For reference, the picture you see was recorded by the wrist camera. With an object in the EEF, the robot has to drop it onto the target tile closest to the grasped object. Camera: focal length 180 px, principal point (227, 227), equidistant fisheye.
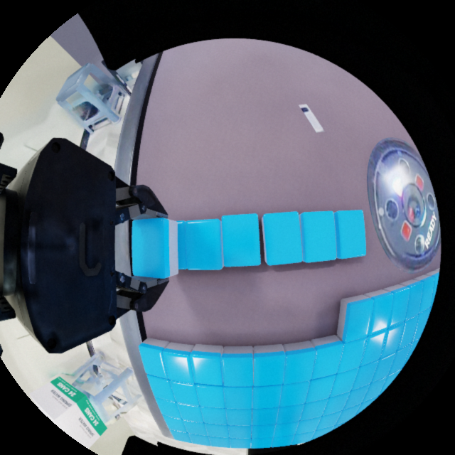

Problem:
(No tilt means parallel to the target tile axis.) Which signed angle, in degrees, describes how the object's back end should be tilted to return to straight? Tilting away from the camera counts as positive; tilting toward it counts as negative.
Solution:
-4°

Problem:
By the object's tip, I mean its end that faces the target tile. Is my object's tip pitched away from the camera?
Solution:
No.

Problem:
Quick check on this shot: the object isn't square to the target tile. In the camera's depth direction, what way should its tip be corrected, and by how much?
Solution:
Away from the camera, 4°

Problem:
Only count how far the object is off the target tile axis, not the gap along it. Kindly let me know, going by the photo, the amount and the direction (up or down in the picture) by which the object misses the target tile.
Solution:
Down, 2.0 mm

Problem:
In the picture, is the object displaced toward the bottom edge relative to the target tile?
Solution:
Yes

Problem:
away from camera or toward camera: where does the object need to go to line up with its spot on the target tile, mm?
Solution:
toward camera, 2.0 mm

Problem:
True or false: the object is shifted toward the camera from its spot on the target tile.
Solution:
False

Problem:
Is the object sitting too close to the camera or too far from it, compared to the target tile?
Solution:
Too far
